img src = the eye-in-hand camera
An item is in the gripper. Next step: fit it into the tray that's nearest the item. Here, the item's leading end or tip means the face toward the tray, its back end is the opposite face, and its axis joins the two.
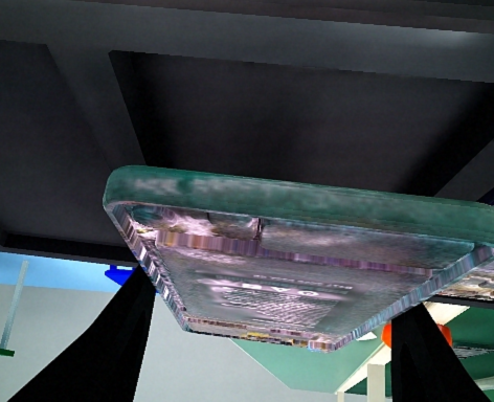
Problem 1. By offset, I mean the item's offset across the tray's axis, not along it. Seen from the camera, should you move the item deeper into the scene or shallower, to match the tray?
Deeper
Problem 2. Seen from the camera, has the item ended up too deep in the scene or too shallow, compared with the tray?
Too shallow
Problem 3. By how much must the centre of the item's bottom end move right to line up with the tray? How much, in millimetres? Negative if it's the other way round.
-0.1
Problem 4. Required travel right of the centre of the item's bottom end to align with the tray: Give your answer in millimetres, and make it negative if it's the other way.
-0.1
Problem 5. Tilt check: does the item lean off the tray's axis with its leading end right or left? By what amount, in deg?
1.2 deg right
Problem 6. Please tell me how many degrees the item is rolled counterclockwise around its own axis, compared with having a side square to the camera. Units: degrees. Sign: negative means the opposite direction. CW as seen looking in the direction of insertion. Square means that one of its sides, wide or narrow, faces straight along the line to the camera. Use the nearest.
-2.8
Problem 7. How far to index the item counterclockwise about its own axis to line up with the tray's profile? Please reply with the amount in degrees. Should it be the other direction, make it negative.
-1.0
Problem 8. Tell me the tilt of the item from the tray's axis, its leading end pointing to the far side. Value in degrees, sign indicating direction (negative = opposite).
0.9
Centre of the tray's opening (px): [277, 218]
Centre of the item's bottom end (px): [272, 287]
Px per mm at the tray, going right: 2.8
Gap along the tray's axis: 26.6 mm
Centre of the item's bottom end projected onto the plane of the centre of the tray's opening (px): [277, 213]
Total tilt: 1.5 deg
